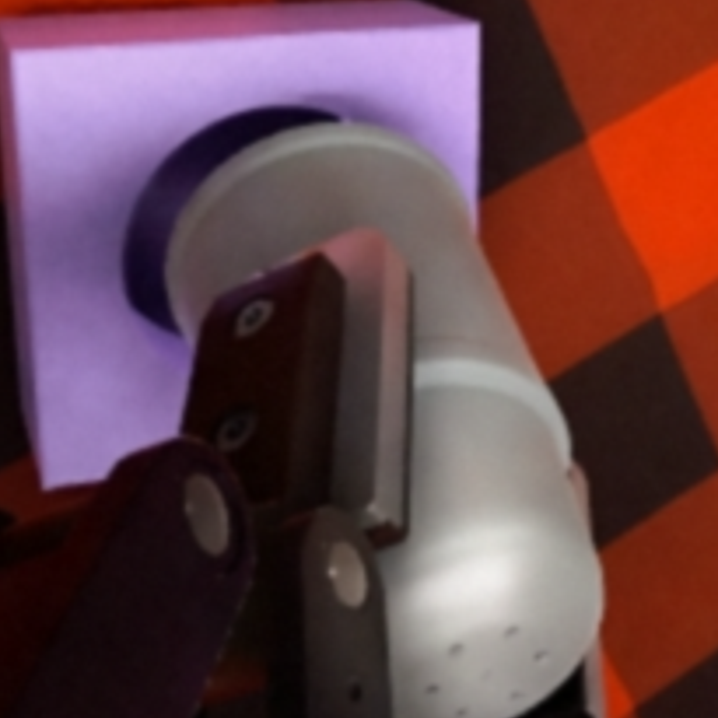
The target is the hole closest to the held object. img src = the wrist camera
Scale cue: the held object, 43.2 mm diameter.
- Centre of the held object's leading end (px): [321, 254]
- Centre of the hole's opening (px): [276, 253]
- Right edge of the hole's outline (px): [418, 234]
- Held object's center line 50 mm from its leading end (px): [420, 507]
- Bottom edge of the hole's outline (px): [281, 393]
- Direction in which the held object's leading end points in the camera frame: [-0.29, -0.49, 0.82]
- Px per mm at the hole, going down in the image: 6.6
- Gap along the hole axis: 8 mm
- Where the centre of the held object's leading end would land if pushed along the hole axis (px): [304, 237]

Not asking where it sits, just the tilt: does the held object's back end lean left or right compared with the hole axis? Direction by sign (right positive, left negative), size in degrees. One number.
-5

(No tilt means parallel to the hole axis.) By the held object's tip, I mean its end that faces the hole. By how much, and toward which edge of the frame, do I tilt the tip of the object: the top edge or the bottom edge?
16° toward the bottom edge

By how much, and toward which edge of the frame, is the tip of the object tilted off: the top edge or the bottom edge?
16° toward the top edge

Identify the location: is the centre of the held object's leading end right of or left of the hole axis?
Right

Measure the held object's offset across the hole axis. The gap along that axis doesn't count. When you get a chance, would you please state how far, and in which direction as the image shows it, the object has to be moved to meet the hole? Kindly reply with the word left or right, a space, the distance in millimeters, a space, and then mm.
left 4 mm
